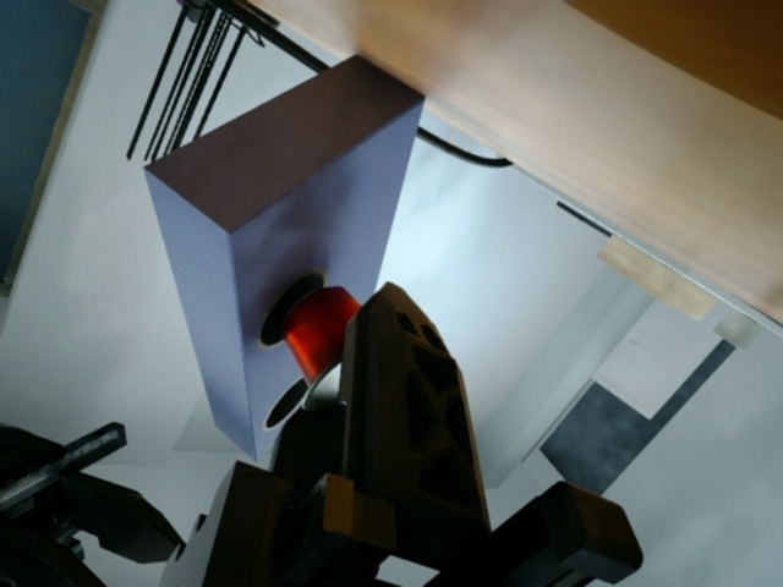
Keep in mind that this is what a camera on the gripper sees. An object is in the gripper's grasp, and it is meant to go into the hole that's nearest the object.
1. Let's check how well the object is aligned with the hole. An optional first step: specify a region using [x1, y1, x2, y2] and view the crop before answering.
[190, 200, 370, 380]
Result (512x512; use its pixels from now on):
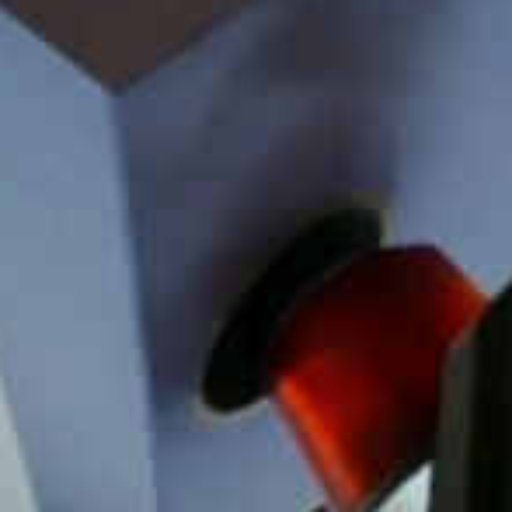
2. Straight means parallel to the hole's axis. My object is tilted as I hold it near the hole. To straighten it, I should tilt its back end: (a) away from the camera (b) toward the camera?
a
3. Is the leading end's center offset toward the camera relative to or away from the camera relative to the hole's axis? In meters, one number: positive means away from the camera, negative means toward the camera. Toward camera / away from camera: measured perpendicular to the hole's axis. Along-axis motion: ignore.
0.000
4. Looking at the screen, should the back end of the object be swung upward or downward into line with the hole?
upward
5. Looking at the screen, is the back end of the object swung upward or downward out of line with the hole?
downward
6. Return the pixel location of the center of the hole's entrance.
(296, 310)
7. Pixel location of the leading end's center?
(332, 292)
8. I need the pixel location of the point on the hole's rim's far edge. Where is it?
(331, 335)
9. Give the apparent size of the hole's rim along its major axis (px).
259 px
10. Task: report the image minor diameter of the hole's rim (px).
93 px
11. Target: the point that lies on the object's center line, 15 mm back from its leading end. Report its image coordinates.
(412, 396)
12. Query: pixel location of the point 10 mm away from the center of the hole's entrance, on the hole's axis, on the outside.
(366, 365)
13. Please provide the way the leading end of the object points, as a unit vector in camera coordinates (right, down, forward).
[-0.61, -0.72, 0.34]
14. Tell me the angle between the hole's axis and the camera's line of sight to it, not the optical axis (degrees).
69.0°
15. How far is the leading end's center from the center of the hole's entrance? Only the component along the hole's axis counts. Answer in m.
0.002 m
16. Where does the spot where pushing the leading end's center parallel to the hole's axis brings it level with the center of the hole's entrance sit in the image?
(320, 282)
